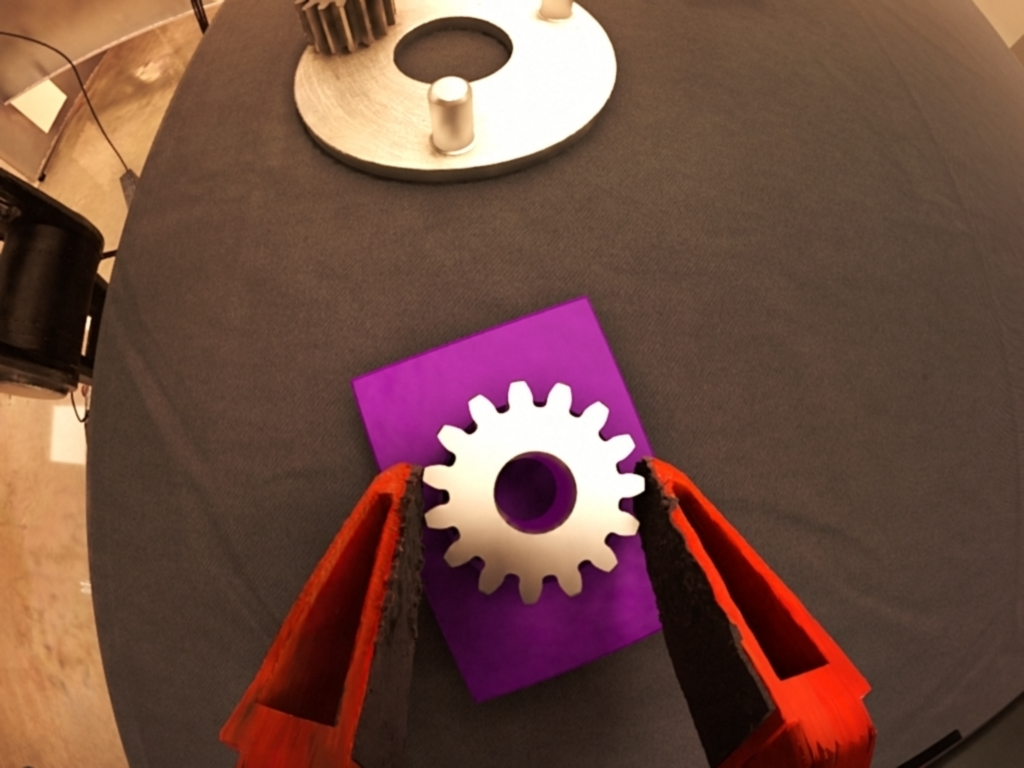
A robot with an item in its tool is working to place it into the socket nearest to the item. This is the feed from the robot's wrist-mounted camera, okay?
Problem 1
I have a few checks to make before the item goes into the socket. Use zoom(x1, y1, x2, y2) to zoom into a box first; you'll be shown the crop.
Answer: zoom(300, 300, 710, 710)
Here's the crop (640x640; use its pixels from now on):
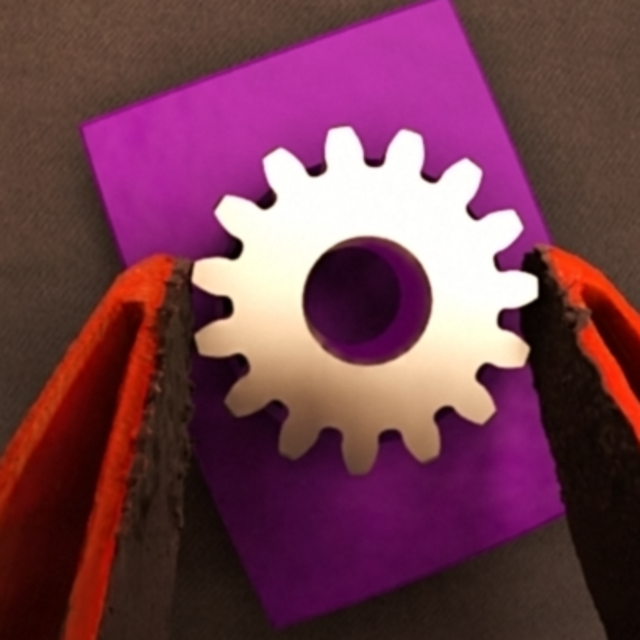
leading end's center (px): (351, 295)
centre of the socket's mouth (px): (361, 302)
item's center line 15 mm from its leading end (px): (360, 298)
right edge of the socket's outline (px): (505, 299)
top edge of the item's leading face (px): (350, 157)
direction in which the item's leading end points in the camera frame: [-0.05, 0.20, 0.98]
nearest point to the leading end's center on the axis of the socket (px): (363, 303)
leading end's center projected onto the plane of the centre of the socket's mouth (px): (350, 294)
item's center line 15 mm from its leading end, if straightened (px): (359, 298)

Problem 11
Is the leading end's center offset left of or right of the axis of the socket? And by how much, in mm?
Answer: 1.8 mm left

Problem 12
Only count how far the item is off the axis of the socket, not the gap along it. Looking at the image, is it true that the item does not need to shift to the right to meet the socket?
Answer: No

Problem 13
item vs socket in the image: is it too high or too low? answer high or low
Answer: high

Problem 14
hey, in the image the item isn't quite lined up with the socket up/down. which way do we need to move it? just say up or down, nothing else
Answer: down
